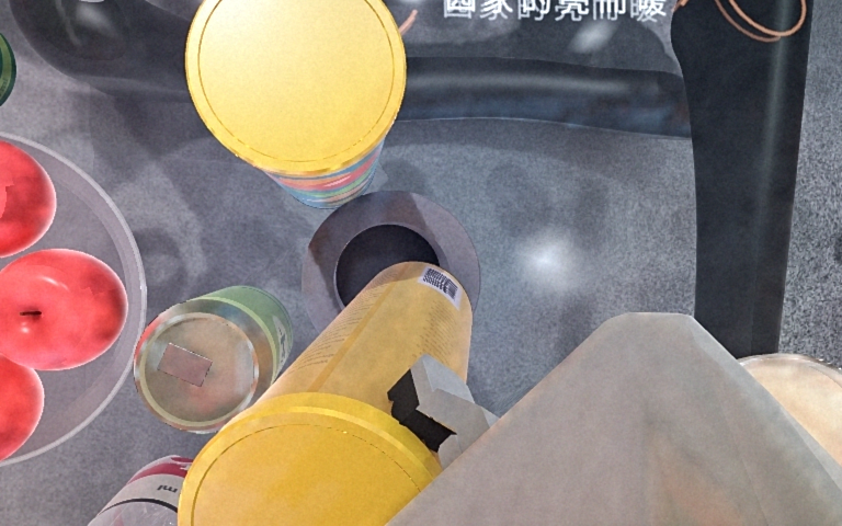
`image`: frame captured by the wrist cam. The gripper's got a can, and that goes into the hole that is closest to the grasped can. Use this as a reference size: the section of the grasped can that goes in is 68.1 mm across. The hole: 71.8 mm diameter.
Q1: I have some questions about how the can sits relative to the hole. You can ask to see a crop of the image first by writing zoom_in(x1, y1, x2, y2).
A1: zoom_in(240, 76, 690, 526)
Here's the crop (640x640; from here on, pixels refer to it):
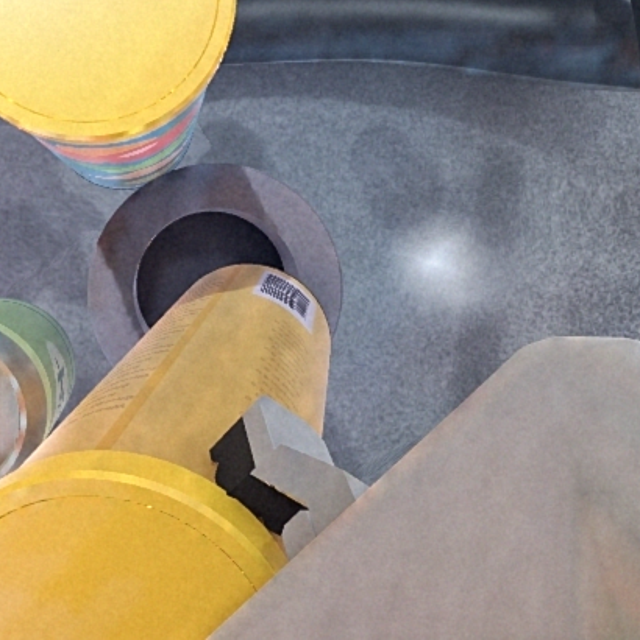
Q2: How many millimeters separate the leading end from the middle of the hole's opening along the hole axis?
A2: Hard to tell from nearly end-on: about 0 to 19 mm. A look from the side would settle it.
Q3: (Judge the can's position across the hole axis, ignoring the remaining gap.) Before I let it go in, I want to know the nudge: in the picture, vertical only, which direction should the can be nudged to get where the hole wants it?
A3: Up
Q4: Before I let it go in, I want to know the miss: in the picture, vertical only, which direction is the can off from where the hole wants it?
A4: Down
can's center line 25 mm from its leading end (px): [241, 360]
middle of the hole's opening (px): [217, 291]
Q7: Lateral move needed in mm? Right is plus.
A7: -12.4 mm
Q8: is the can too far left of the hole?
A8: no
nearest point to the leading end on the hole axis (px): [220, 292]
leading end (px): [249, 342]
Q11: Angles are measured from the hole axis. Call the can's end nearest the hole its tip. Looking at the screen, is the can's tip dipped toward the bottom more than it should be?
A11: No
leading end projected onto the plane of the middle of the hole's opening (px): [246, 338]
